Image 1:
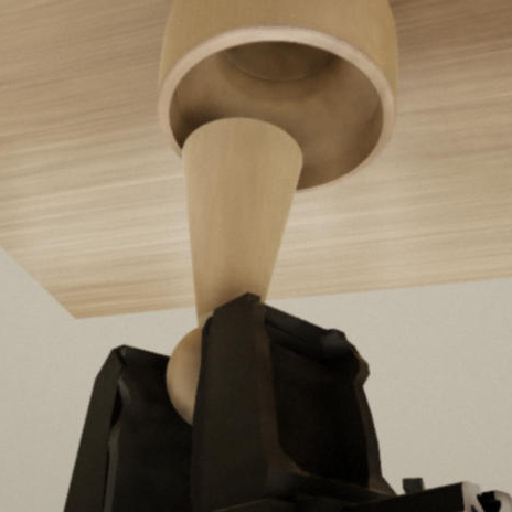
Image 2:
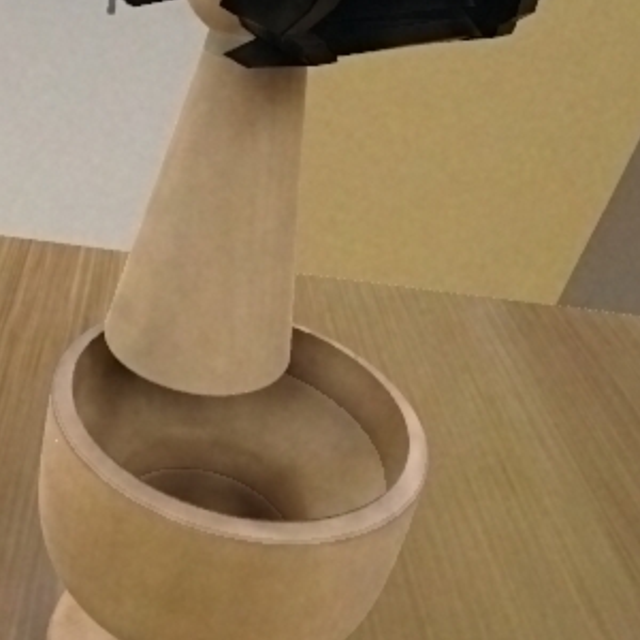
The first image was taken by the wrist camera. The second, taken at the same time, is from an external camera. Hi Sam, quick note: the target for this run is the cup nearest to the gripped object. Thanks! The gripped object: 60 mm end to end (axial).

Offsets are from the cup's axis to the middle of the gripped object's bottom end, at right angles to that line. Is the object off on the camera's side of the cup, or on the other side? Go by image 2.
the other side
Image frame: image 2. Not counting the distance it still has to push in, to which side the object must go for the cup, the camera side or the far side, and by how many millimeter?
To the camera side, 7.5 mm.
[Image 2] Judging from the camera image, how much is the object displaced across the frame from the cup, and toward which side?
6.8 mm toward the left
